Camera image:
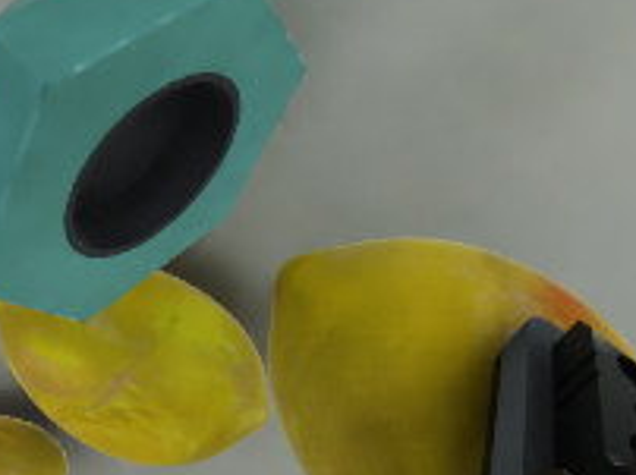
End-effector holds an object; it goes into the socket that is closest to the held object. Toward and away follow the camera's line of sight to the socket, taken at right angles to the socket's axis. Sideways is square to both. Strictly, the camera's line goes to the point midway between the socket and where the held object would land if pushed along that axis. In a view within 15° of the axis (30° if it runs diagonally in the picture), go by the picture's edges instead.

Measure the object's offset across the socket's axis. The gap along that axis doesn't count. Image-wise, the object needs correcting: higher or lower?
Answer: Lower
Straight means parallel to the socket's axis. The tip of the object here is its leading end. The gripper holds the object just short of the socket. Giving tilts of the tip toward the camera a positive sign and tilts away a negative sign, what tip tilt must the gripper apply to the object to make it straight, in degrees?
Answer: -8°
